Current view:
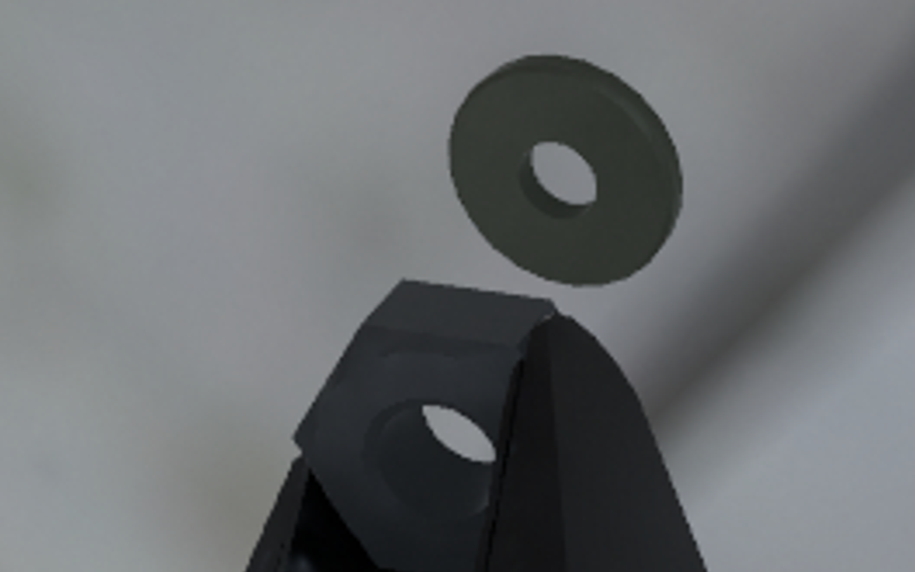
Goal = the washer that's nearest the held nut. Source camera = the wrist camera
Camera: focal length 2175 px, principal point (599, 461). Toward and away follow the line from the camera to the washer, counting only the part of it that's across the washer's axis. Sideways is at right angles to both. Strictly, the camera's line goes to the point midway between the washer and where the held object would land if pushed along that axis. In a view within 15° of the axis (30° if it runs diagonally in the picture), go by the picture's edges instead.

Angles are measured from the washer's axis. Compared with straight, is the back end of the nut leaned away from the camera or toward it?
Toward the camera

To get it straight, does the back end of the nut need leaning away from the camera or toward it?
Away from the camera

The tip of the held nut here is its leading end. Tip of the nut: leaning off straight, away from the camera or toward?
Away

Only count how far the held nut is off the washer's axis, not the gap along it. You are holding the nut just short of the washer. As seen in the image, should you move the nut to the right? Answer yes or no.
No

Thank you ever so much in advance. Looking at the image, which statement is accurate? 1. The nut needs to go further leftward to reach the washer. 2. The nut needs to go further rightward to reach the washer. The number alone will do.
1

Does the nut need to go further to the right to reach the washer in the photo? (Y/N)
N
